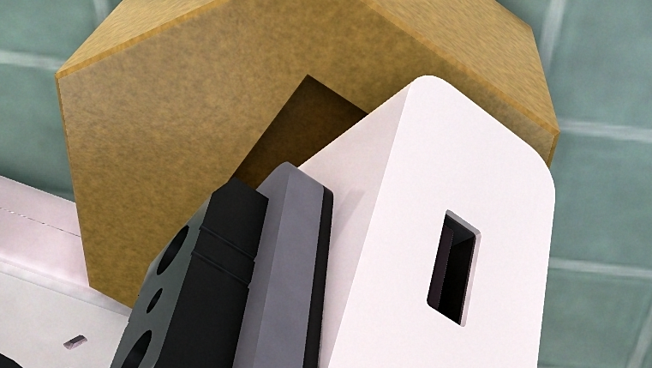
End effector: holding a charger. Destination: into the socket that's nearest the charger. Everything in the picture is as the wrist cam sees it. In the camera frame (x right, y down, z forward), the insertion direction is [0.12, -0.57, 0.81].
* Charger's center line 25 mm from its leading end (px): [335, 328]
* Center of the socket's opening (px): [295, 220]

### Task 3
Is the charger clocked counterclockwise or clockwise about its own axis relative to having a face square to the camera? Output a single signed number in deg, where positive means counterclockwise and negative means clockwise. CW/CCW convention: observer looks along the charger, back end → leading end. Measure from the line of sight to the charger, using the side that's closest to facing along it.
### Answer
-28

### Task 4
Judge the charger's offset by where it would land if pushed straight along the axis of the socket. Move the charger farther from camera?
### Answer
Yes
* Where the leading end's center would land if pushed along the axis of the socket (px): [380, 150]
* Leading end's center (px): [377, 186]
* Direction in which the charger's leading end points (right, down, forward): [0.27, -0.76, 0.59]

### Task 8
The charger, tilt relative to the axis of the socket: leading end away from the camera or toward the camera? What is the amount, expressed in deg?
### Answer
Toward, 18 deg

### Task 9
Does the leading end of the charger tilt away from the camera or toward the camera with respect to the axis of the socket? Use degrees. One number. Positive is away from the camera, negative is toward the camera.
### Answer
-18
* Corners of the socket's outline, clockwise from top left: [307, 73], [449, 166], [286, 334], [163, 267]
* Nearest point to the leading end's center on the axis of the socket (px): [286, 258]
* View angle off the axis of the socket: 39 deg

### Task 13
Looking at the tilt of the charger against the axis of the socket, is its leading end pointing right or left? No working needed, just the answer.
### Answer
Right

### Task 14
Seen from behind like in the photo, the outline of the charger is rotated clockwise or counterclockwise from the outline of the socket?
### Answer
clockwise
